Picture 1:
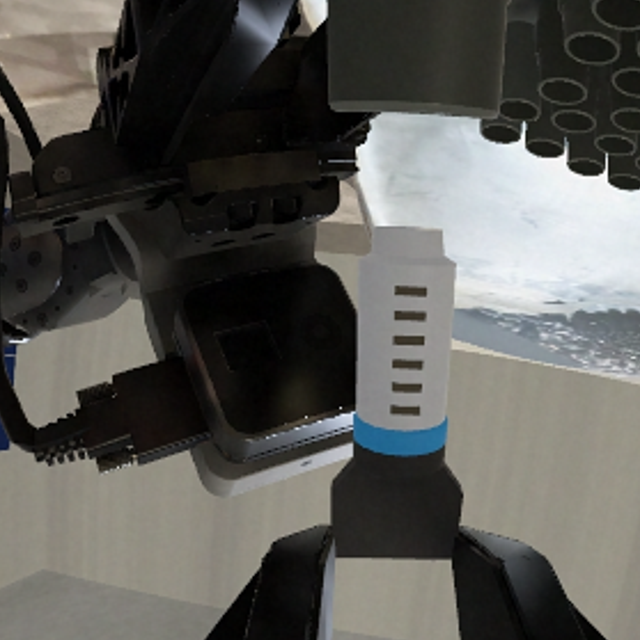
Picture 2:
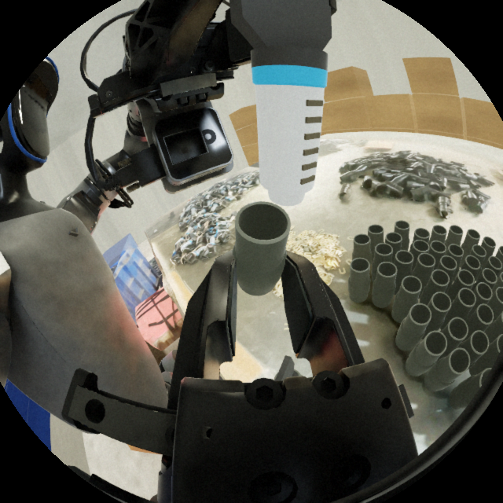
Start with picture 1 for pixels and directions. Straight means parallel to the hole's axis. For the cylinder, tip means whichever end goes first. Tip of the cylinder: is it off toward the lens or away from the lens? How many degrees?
Away from the lens, 9°
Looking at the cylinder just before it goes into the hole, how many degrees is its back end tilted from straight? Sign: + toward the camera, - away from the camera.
+9°
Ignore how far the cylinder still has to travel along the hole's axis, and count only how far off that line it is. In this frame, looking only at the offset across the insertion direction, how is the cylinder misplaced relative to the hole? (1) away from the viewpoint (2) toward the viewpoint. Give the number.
1
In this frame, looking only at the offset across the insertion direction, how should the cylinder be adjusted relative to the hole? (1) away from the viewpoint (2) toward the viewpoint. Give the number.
2
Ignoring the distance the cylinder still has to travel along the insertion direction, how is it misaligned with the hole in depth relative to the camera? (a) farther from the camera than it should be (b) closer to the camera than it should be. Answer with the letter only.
a
